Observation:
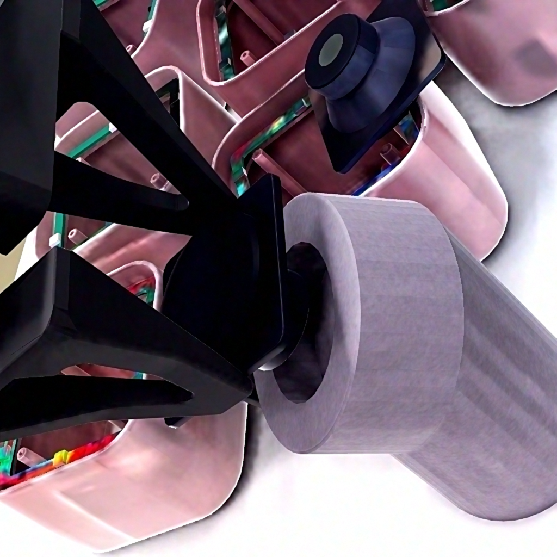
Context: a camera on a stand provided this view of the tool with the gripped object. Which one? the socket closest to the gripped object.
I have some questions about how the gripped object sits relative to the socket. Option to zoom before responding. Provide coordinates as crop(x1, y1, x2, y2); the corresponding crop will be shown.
crop(110, 160, 400, 450)
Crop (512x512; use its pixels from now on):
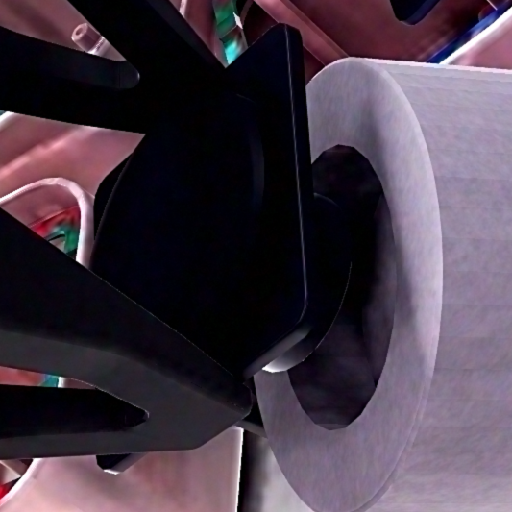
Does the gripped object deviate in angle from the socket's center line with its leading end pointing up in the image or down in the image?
down
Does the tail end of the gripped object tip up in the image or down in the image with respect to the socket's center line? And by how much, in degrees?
15° up
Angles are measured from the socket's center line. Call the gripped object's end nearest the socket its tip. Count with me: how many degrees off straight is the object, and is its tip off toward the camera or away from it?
10 degrees, away from the camera.
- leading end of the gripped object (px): (298, 284)
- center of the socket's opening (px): (334, 287)
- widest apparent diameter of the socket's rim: 286 px
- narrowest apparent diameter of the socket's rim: 118 px
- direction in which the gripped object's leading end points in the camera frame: [0.80, 0.30, 0.52]
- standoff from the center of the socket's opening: 5.8 mm
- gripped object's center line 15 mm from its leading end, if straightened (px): (206, 281)
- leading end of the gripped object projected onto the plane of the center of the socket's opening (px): (333, 286)
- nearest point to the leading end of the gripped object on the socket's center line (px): (299, 285)
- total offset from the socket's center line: 0.3 mm
